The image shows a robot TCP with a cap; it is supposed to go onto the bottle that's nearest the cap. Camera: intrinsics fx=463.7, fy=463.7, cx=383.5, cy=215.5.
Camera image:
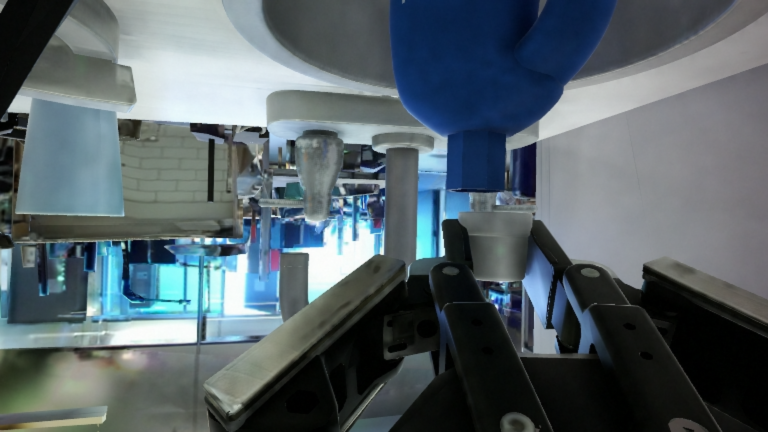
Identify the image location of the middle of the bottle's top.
(475, 191)

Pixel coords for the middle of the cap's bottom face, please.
(494, 212)

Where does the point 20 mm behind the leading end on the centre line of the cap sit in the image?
(493, 269)

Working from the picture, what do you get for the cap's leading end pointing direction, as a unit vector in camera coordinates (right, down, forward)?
[0.03, -1.00, 0.01]

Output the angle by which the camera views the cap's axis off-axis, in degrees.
88 degrees

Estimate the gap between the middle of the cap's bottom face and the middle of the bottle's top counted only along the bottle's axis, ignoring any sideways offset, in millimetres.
6.8 mm

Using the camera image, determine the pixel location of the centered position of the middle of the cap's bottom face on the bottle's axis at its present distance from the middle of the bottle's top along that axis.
(475, 211)

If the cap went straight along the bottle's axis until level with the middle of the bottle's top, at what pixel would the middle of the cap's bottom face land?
(495, 193)

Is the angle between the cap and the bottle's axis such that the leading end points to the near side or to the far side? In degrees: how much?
0 degrees

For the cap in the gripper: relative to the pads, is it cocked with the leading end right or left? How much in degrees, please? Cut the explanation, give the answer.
right, 1 degree

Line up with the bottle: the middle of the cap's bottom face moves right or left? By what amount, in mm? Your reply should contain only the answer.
left, 6.6 mm

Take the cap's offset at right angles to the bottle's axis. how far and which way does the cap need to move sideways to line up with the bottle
6.6 mm left

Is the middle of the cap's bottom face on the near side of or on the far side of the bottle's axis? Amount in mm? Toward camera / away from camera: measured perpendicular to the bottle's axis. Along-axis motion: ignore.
Unclear from this view: probably between 4.0 mm to the far side and 22.0 mm to the far side. I'd look again from closer, or from another side.
